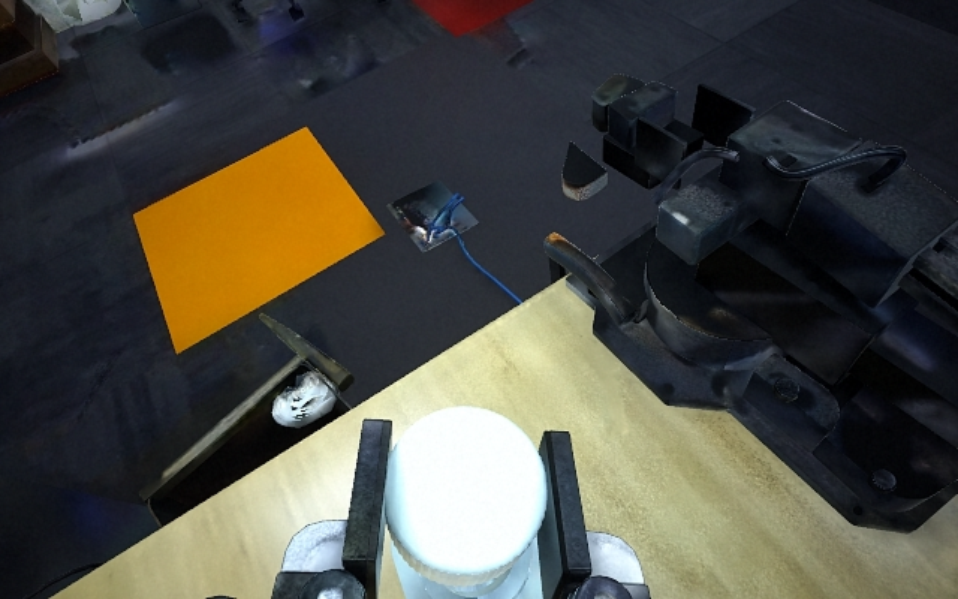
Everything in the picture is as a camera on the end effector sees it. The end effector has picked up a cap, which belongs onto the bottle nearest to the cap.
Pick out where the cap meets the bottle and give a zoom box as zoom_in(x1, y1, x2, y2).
zoom_in(330, 319, 610, 599)
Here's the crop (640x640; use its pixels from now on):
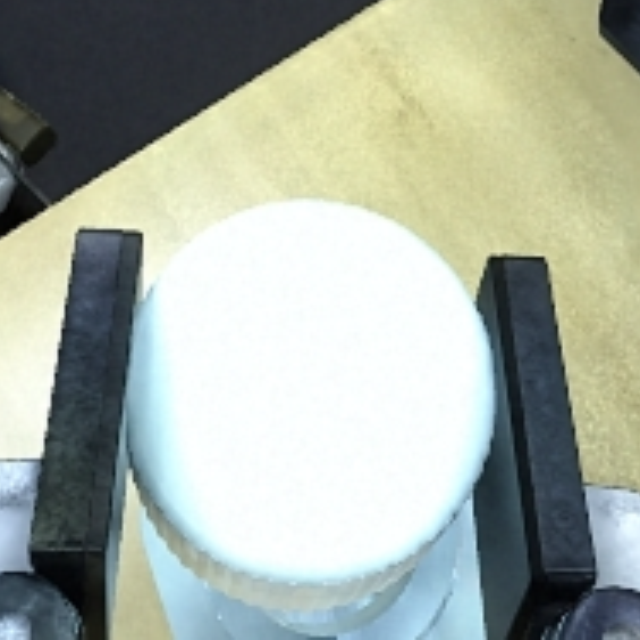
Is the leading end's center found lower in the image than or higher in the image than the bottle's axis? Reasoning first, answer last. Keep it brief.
Leading end at (300, 421), bottle at (312, 511)
Gap along the axis ≈ 33.8 mm
Pushed straight on, it lands at (347, 488)
Its miss has a component of 21.7 px toward the top of the picture
Scale that way ≈ 7.66 px/mm
Offset = 21.7 / 7.66 = 2.8 mm
Final answer: higher
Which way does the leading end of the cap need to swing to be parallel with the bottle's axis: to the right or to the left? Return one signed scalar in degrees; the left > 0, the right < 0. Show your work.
Leading end at (300, 421)
20 mm back along its center line: (311, 376)
If it were straight, that would be at (264, 368)
The difference has a component of 45.8 px to the right
At about 9.3 px/mm, that's 45.8 / 9.3 = 4.9 mm
Its rear end leans asin(4.9 / 20) = 14° that way, so its leading end points to the left
Final answer: -14
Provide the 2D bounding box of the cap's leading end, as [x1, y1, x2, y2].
[127, 254, 470, 611]
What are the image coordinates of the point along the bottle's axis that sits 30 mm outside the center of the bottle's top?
(266, 456)
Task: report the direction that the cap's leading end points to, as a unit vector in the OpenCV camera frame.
[-0.08, 0.53, 0.84]
